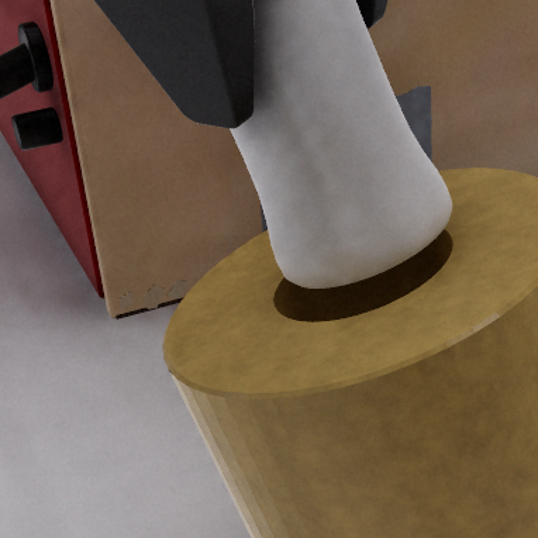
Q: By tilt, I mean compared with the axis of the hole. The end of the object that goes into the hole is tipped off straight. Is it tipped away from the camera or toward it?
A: toward
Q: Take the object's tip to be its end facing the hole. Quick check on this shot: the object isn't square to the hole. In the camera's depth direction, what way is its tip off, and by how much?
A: Toward the camera, 2.0°
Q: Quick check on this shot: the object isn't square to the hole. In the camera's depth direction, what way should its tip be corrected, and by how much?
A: Away from the camera, 2.0°
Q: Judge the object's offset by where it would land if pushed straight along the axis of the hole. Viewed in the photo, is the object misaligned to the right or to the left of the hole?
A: Right
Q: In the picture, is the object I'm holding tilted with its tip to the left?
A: No
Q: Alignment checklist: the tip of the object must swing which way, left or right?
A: left
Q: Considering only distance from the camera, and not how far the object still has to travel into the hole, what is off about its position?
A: It is too far from the camera
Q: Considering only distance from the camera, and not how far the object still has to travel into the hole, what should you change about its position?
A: Move it closer to the camera
